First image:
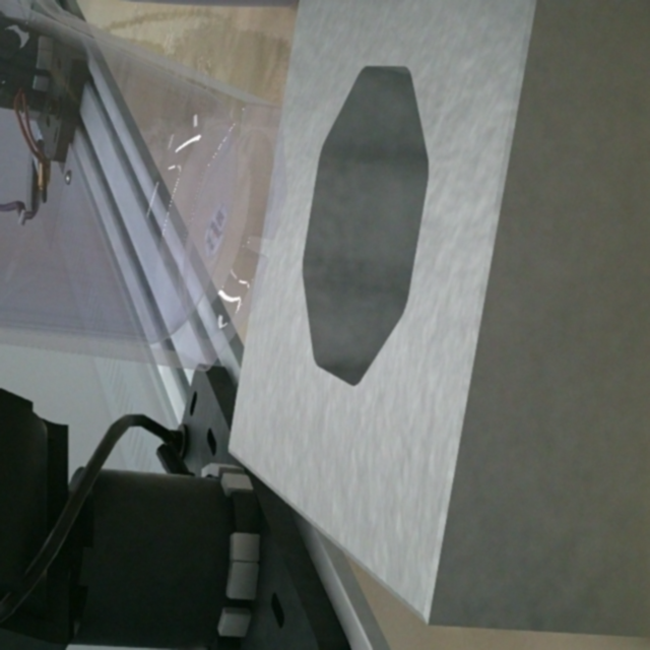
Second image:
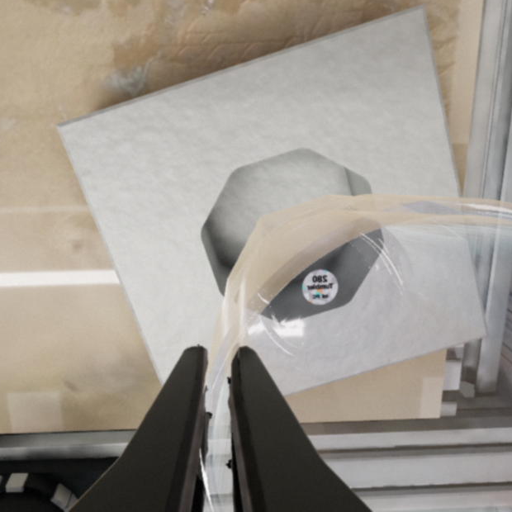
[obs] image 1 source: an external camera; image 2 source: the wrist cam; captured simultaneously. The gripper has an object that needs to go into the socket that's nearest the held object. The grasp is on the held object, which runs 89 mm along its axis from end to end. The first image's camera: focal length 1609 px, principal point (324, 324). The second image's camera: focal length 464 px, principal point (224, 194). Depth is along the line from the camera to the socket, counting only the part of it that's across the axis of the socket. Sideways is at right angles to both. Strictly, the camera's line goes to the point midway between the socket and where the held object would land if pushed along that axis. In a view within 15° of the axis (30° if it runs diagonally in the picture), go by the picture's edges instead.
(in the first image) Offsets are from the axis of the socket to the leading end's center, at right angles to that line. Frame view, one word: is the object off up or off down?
down

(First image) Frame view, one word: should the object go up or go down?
up

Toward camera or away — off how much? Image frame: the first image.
1.1 mm toward the camera.

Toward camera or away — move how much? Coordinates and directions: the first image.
1.1 mm away from the camera.

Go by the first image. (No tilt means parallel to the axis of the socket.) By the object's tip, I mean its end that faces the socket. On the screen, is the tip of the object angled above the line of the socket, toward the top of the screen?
No

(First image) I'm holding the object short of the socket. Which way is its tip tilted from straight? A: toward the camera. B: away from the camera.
B

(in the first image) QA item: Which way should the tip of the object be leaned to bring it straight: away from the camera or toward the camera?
The tip should be leaned 3° toward the camera.

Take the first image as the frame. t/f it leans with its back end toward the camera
true
